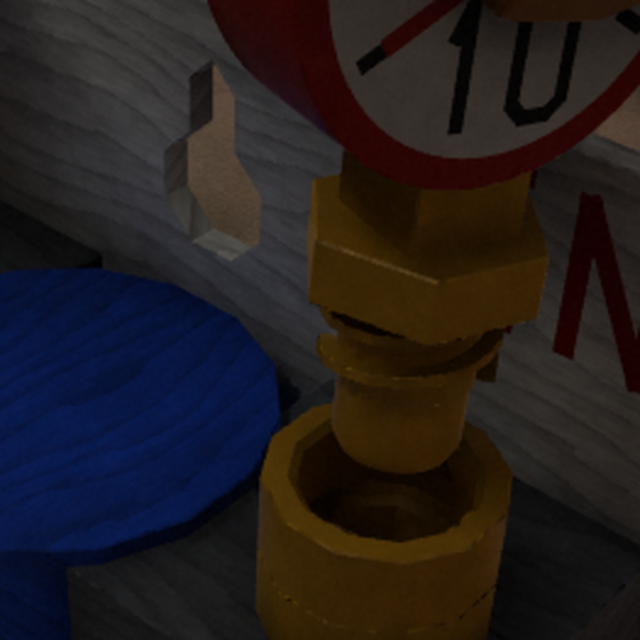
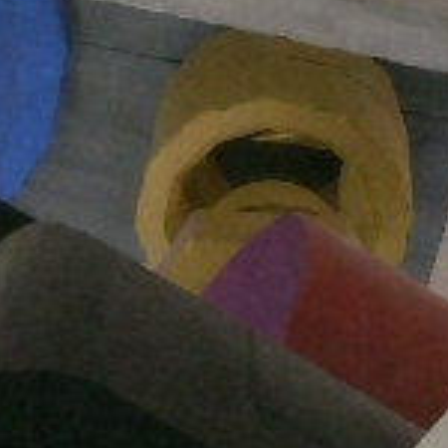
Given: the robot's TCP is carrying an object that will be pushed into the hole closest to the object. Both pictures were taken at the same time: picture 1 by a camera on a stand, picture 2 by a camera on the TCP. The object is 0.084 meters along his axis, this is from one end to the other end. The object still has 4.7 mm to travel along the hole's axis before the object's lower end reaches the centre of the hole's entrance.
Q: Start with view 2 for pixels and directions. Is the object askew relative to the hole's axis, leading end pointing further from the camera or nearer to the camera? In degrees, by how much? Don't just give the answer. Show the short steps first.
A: If it were straight, the object would be seen about 28° from end-on
It's seen about 23° from end-on
Its back end leans 28 - 23 = 5° nearer to the camera, so its leading end points further from the camera
=> Further, 5 deg
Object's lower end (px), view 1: (394, 440)
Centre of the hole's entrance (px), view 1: (387, 473)
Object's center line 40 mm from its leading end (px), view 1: (443, 118)
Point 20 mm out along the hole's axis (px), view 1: (401, 335)
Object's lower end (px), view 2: (272, 240)
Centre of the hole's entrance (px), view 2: (272, 223)
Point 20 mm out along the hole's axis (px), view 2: (265, 318)
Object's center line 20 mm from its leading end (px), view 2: (266, 322)
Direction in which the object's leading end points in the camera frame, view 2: [0.10, -0.36, 0.93]
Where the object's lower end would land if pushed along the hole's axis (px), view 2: (273, 219)
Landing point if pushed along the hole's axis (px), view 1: (390, 471)

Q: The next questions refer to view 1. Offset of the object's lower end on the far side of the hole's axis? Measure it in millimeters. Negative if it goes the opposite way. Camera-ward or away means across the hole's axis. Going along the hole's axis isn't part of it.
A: 0.4
